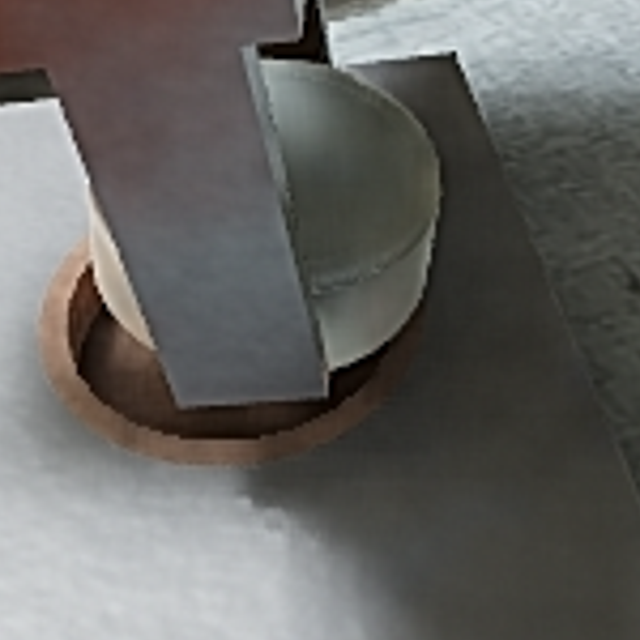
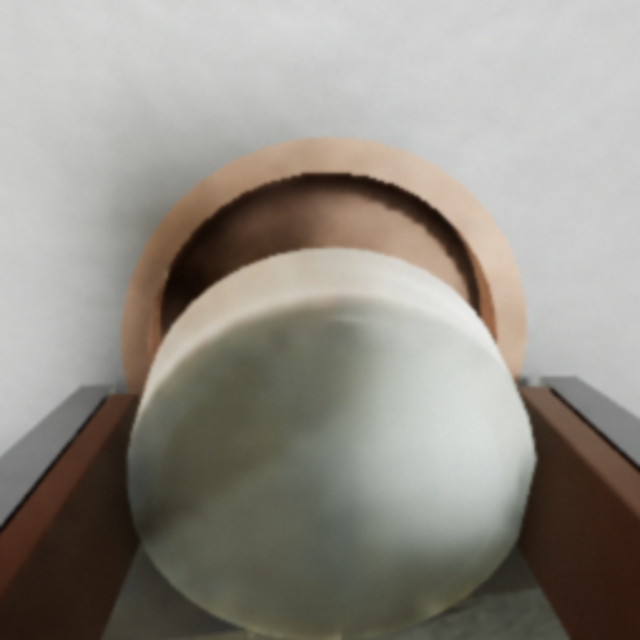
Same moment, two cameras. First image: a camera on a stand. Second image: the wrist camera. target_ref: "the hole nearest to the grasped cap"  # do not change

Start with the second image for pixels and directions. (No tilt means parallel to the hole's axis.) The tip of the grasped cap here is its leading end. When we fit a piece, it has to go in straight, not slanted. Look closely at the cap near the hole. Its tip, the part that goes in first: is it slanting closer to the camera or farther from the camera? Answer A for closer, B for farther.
A
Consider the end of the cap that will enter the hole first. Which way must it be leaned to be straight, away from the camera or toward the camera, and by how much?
Away from the camera, 6°
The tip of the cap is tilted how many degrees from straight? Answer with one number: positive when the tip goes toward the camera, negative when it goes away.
+6°
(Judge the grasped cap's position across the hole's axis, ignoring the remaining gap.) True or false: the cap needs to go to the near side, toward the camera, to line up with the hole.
True
